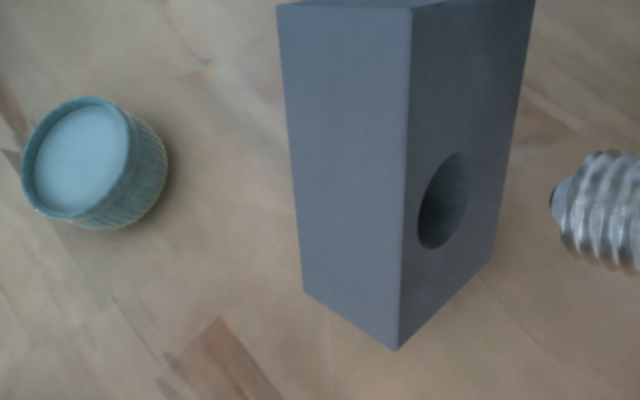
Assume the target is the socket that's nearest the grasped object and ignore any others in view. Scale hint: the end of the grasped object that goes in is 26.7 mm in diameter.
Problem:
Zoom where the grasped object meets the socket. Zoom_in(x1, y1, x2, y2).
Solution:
zoom_in(350, 30, 640, 320)
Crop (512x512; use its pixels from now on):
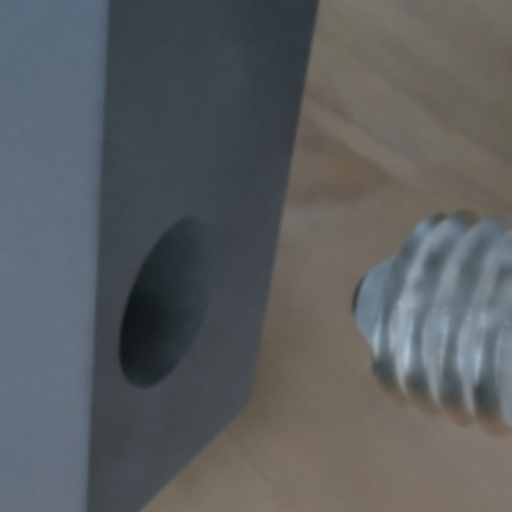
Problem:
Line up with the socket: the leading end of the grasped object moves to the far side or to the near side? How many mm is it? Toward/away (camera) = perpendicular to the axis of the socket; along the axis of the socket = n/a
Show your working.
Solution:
Leading end at (361, 296), socket at (171, 304)
Gap along the axis ≈ 23.7 mm
Pushed straight in, it lands at (203, 250)
Its miss has a component of 12.0 px to the far side
Scale that way ≈ 2.69 px/mm
Offset = 12.0 / 2.69 = 4.5 mm
Answer: 4.5 mm to the near side
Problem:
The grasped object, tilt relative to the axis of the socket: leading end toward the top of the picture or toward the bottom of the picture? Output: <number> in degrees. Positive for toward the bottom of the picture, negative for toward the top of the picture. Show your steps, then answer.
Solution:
Leading end at (361, 296)
10 mm back along its center line: (442, 312)
If it were straight, that would be at (443, 320)
The difference has a component of 6.3 px toward the top of the picture
At about 7.92 px/mm, that's 6.3 / 7.92 = 0.8 mm
Its tail end leans asin(0.8 / 10) = 5° that way, so its leading end points toward the bottom of the picture
Answer: +5
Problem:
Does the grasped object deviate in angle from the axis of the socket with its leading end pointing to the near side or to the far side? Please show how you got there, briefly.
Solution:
If it were straight, the grasped object would be seen about 77° from end-on
It's seen about 67° from end-on
Its tail end leans 77 - 67 = 10° to the near side, so its leading end points to the far side
Answer: far side
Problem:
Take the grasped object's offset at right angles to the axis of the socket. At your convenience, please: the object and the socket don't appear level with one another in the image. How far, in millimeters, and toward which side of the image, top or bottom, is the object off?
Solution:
Toward the top, 9.4 mm
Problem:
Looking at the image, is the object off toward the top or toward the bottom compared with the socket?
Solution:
It's off toward the top of the image.
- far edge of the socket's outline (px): (206, 312)
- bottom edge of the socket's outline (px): (140, 388)
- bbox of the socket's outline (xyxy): [119, 215, 217, 388]
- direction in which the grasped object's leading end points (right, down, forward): [-0.60, -0.21, 0.77]
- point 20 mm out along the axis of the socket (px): (301, 349)
